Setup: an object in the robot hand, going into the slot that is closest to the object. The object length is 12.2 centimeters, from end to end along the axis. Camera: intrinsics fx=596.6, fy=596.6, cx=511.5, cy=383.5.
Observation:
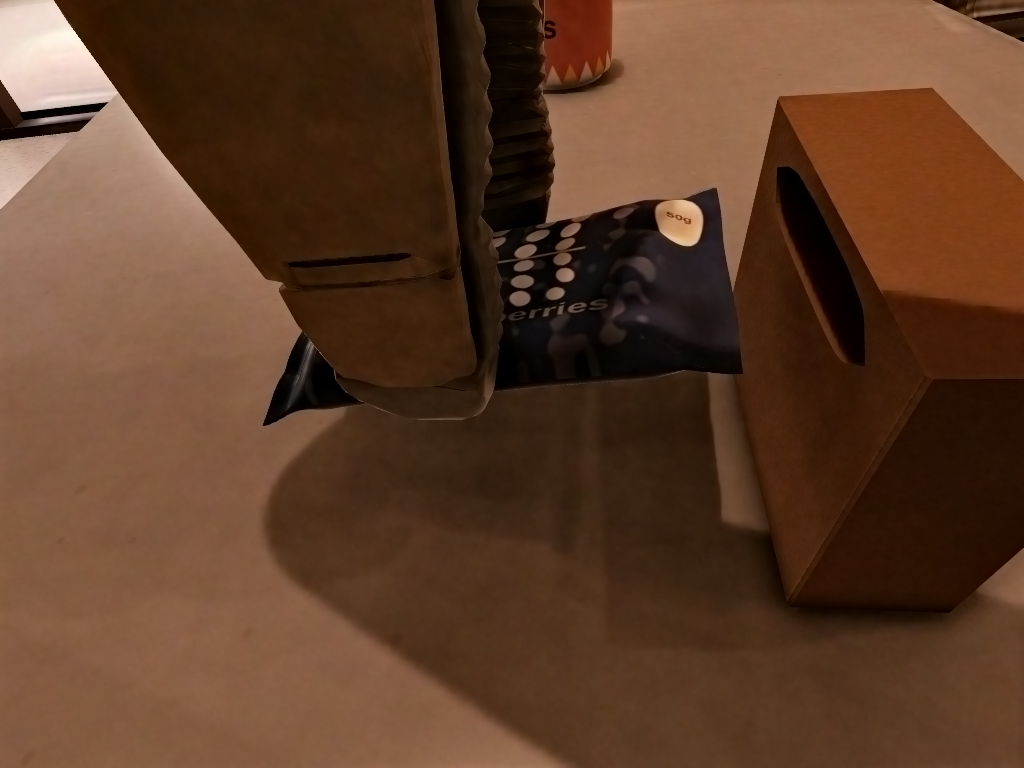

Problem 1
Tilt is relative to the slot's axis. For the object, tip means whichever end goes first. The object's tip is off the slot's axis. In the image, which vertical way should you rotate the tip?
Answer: Down
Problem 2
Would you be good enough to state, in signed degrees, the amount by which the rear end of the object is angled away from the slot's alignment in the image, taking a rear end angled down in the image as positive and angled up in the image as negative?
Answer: +7°
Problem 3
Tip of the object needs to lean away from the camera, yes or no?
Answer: Yes
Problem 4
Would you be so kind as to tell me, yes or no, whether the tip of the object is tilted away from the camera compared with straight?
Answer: No
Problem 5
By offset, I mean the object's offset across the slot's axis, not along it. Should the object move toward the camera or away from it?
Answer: toward
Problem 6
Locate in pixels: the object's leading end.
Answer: (730, 265)
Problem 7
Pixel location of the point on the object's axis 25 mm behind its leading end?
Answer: (619, 281)
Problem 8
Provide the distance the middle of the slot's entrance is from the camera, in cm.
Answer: 14.3 cm
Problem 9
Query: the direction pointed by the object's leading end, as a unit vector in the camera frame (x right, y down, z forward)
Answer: [0.94, -0.09, -0.33]
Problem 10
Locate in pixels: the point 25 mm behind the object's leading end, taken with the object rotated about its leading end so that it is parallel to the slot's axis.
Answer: (617, 268)
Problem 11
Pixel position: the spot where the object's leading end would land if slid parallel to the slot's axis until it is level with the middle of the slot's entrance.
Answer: (800, 263)
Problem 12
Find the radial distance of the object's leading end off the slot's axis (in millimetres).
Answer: 7.2
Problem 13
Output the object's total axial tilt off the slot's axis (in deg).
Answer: 13
